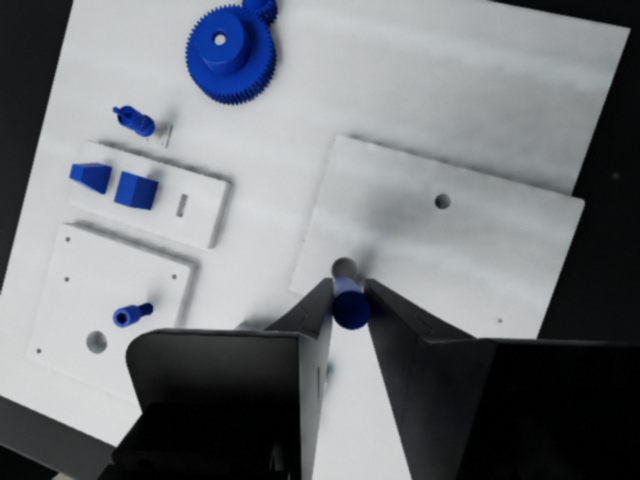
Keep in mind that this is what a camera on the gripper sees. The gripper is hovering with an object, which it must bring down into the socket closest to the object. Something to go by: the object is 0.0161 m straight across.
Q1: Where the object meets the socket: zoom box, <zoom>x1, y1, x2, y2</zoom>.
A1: <zoom>300, 250, 400, 350</zoom>
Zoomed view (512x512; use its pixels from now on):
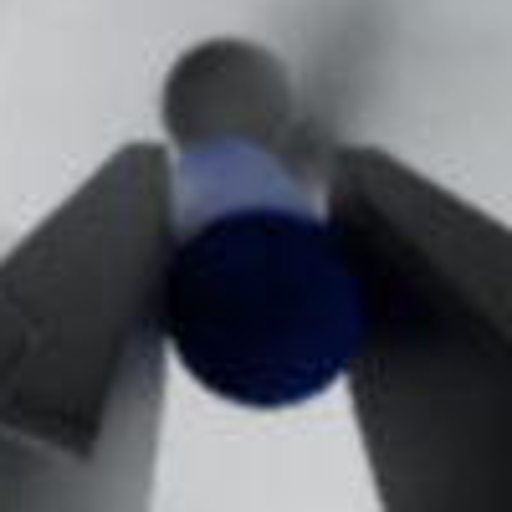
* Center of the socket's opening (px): (229, 105)
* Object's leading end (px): (225, 202)
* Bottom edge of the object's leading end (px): (225, 268)
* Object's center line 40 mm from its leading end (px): (254, 281)
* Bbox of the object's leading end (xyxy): [160, 136, 290, 268]
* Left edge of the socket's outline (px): (161, 104)
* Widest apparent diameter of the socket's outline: 137 px
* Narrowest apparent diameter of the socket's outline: 134 px
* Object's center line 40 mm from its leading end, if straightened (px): (227, 309)
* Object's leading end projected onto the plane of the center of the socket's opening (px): (225, 199)
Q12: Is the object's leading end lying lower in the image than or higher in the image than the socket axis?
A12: Lower
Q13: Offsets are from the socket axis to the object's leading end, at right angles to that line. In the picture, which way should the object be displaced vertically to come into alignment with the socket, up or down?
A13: Up
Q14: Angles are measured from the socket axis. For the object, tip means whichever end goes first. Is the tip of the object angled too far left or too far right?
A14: Too far left
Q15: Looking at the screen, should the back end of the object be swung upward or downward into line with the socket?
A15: downward
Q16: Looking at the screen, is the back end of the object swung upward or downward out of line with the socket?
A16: upward
